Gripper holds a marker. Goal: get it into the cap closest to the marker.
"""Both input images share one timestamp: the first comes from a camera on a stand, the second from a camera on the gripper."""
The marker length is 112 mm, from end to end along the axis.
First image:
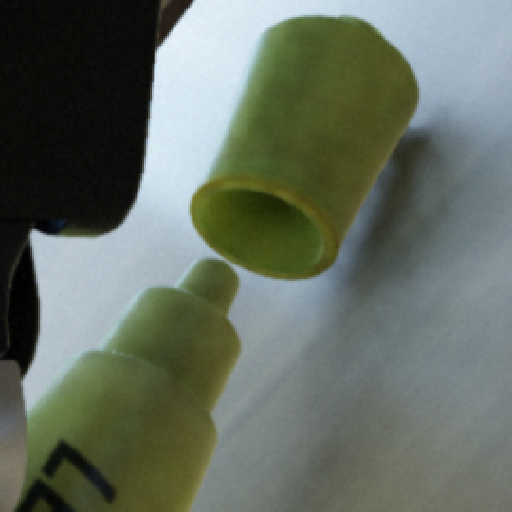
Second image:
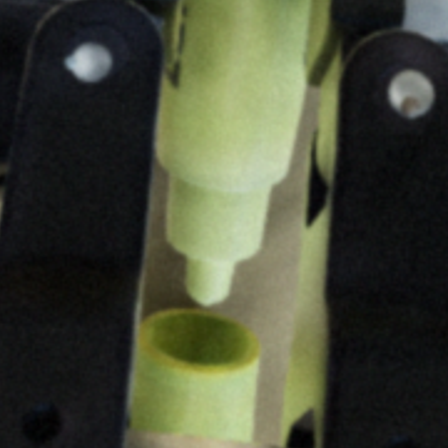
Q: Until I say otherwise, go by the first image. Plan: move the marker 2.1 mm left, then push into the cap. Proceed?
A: No. That move goes the wrong way. Tilt the marker's rear end 4 degrees right and 3 degrees farther from the camera, pivoting on its leading end. Move the marker 2.1 mm right. Then guide it straight in.

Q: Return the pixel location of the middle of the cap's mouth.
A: (261, 231)

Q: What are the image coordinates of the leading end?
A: (224, 260)

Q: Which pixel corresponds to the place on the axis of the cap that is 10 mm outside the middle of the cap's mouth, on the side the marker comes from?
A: (225, 307)

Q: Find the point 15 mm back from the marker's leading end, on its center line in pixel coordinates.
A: (158, 372)

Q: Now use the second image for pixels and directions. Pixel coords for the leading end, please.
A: (205, 305)

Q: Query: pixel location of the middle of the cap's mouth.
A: (199, 338)

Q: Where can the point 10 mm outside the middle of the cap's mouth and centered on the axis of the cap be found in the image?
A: (210, 262)

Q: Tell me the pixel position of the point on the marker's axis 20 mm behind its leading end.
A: (223, 155)

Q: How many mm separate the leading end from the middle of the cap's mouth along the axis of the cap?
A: 5.4 mm

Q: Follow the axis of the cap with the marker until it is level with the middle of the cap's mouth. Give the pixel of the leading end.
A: (199, 346)

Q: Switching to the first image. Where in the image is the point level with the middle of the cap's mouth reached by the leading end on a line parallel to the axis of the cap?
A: (243, 220)
